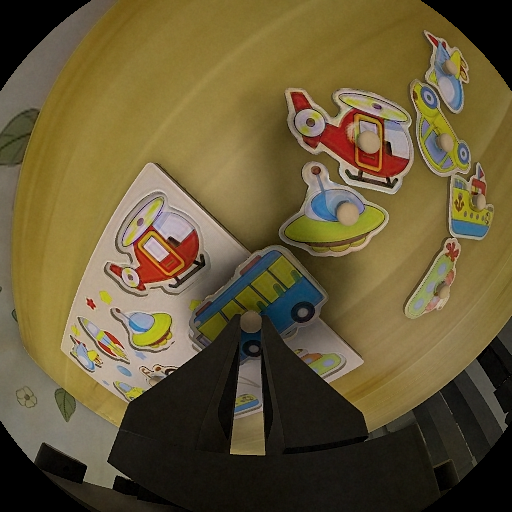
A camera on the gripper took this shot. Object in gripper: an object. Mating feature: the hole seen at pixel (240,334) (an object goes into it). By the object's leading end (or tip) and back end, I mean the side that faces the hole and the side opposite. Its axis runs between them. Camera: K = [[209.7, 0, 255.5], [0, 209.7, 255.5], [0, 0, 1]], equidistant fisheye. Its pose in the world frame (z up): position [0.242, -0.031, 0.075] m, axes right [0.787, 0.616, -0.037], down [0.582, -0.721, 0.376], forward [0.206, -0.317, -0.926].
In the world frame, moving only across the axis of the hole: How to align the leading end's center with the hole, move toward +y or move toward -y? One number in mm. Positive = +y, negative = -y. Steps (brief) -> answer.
Move to the right ≈ -6.2 mm, along [0.85, 0.52, 0.00]
Move further from the camera ≈ 26.0 mm, along [0.52, -0.85, 0.00]
y: -6.2 × 0.52 + 26.0 × -0.85 = -25.3 mm
So: -25.3
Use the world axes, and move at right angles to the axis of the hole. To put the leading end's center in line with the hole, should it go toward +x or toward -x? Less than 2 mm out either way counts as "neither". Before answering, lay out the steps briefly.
Move to the right ≈ -6.2 mm, along [0.85, 0.52, 0.00]
Move further from the camera ≈ 26.0 mm, along [0.52, -0.85, 0.00]
x: -6.2 × 0.85 + 26.0 × 0.52 = 8.2 mm
So: +x
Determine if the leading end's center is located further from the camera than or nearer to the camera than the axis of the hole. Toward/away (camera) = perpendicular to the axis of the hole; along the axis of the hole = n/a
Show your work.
Leading end at [252, 315], hole at [240, 334]
Gap along the axis ≈ 10.2 mm
Pushed straight in, it lands at [253, 305]
Its miss has a component of 30.7 px nearer to the camera
Scale that way ≈ 1.18 px/mm
Offset = 30.7 / 1.18 = 26.0 mm
So: Nearer
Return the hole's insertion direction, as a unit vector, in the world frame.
[0.00, 0.00, -1.00]
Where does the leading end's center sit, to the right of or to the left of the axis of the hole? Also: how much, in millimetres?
Right, 6.2 mm
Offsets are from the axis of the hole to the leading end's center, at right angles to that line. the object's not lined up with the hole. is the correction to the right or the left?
to the left
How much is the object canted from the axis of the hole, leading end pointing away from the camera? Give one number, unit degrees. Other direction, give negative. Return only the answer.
9
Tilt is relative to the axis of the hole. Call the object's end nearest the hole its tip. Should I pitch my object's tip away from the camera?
No.
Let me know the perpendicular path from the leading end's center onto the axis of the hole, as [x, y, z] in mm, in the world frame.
[8.3, -25.3, 0.0]
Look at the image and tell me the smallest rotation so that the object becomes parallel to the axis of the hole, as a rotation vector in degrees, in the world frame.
[7, 5, 0]
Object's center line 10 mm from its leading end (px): [251, 324]
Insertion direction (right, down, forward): [0.04, -0.38, 0.93]
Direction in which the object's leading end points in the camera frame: [0.02, -0.23, 0.97]
